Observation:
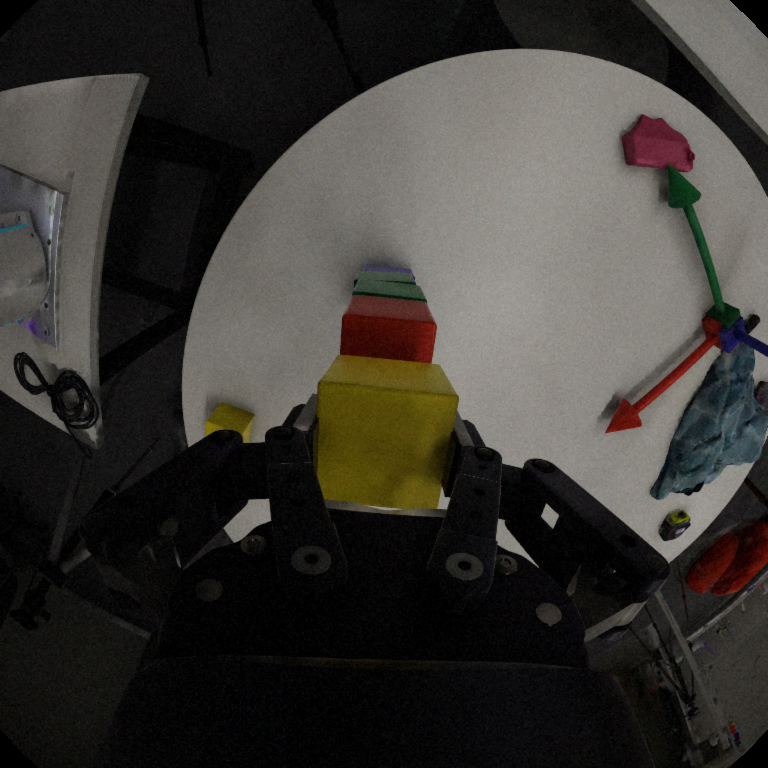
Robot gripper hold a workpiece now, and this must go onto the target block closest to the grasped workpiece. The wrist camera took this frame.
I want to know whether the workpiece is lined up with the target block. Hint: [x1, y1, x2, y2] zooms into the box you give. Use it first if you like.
[240, 260, 510, 530]
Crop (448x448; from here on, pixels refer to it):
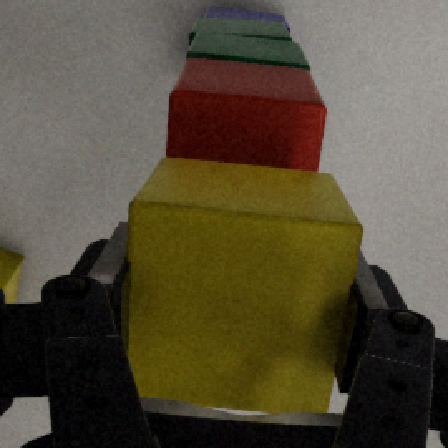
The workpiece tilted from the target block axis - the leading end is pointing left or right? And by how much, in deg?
0°
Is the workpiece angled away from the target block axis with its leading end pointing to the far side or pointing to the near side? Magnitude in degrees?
Far side, 10°
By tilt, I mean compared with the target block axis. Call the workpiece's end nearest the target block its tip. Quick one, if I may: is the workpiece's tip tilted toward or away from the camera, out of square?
Away
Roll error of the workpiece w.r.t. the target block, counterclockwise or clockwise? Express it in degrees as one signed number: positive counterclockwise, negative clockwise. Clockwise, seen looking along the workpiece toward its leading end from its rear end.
0
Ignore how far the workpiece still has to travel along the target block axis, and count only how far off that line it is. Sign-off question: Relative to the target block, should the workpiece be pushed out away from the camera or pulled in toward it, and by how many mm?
In toward the camera, 13.6 mm
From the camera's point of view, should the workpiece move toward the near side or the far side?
Toward the near side.
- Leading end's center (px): [238, 245]
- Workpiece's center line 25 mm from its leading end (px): [238, 279]
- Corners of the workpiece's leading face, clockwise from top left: [159, 155], [334, 172], [310, 326], [150, 312]
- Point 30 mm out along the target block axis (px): [240, 211]
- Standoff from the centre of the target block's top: 25.7 mm
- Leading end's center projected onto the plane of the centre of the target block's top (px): [239, 206]
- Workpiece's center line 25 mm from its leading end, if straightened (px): [237, 294]
